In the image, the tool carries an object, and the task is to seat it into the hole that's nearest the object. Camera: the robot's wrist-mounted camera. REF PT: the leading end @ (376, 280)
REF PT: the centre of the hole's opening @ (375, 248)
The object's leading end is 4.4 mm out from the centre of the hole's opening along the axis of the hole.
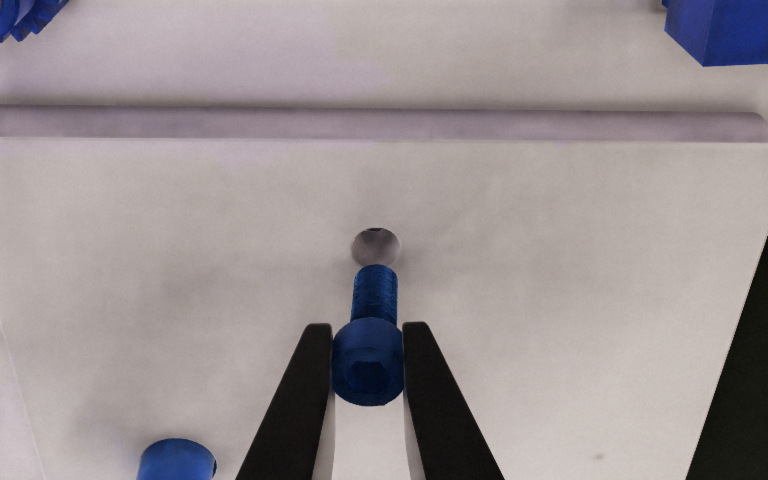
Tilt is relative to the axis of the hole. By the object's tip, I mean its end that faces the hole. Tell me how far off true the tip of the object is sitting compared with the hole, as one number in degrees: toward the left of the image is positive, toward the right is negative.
-5°

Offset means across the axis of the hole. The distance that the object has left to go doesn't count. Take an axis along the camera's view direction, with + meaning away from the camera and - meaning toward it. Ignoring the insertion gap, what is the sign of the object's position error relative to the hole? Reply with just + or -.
+

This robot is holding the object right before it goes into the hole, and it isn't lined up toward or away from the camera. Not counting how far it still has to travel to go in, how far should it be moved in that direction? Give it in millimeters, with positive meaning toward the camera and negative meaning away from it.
+4.3 mm

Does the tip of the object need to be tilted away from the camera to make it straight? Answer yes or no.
no

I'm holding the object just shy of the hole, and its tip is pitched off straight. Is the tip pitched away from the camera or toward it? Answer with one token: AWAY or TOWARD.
AWAY
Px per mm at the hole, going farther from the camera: 4.4
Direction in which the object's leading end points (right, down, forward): [0.04, -0.51, 0.86]
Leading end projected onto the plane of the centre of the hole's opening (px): (375, 267)
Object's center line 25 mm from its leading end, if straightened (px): (382, 369)
